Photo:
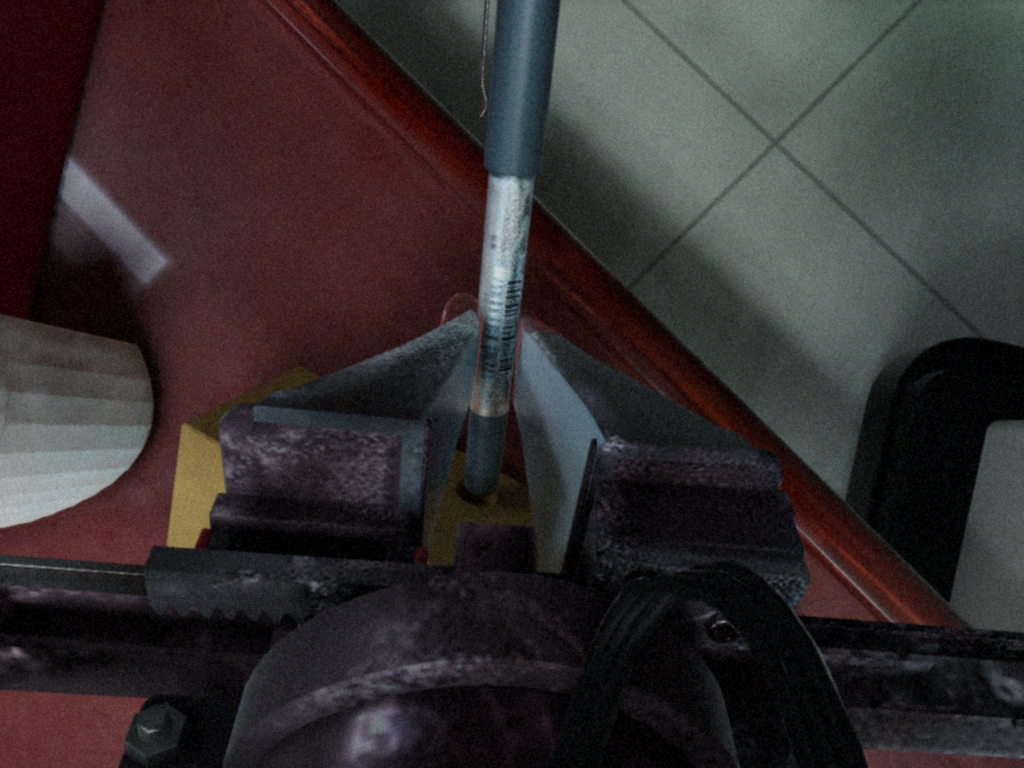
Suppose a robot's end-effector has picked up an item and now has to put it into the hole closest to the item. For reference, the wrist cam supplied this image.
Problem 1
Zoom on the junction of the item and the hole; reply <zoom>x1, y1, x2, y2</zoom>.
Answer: <zoom>390, 400, 580, 590</zoom>
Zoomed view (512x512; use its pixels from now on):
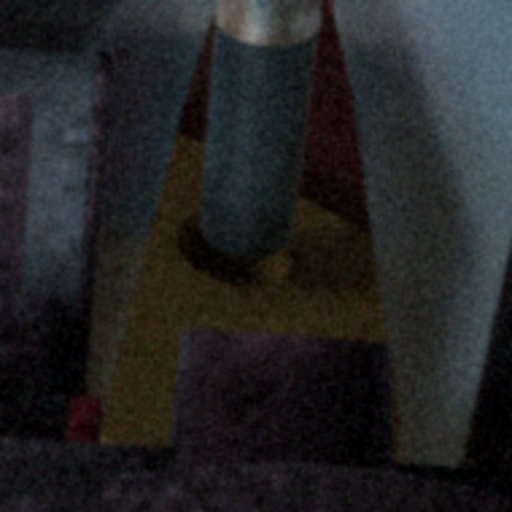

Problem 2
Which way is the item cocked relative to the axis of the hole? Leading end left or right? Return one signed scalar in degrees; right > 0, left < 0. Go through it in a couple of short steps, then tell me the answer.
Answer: Leading end at (246, 235)
20 mm back along its center line: (265, 43)
If it were straight, that would be at (306, 54)
The difference has a component of 42.7 px left
At about 11.52 px/mm, that's 42.7 / 11.52 = 3.7 mm
Its back end leans asin(3.7 / 20) = 11° that way, so its leading end points right
=> 11

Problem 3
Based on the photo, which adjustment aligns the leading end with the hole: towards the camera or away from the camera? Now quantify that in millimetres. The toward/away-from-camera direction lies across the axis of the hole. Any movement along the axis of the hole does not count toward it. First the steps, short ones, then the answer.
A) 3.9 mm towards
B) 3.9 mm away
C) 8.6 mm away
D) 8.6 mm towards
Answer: Leading end at (246, 235), hole at (233, 248)
Gap along the axis ≈ 4.5 mm
Pushed straight in, it lands at (233, 274)
Its miss has a component of 24.8 px towards the camera
Scale that way ≈ 6.34 px/mm
Offset = 24.8 / 6.34 = 3.9 mm
=> B

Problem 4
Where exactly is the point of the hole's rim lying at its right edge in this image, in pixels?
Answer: (289, 266)

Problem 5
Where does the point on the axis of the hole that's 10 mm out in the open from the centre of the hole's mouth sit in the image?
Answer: (261, 162)

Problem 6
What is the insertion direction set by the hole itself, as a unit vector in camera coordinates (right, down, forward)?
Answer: [-0.28, 0.84, 0.47]

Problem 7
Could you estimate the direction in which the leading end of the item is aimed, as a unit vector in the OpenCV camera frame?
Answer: [-0.10, 0.89, 0.45]
